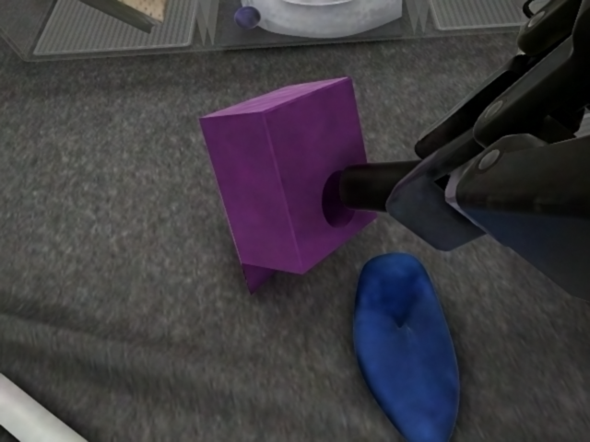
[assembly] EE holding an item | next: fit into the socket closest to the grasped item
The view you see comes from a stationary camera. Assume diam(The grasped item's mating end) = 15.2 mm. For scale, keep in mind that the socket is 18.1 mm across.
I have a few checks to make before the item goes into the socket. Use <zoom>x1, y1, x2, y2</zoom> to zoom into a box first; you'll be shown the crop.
<zoom>280, 90, 430, 240</zoom>
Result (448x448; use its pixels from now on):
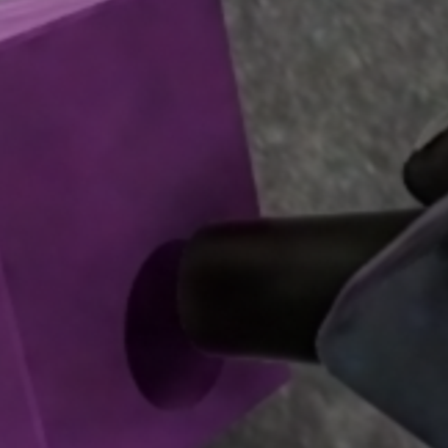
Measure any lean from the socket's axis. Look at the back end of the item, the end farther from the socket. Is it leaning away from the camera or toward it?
Away
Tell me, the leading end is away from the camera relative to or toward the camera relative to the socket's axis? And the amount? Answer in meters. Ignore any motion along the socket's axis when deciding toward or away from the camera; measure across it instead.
0.002 m away
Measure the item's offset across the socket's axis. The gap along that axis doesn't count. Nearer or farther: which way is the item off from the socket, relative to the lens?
Farther
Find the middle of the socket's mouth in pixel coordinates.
(179, 326)
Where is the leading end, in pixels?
(213, 288)
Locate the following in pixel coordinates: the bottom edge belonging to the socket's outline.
(175, 413)
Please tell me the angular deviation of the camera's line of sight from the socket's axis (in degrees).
53.0
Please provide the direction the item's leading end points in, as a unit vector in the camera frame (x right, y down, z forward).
[-0.78, -0.05, 0.62]
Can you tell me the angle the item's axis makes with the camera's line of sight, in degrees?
57.8
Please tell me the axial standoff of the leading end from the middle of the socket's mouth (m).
0.002
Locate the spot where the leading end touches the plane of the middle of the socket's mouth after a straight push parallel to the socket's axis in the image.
(195, 287)
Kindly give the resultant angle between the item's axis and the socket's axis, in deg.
3.7
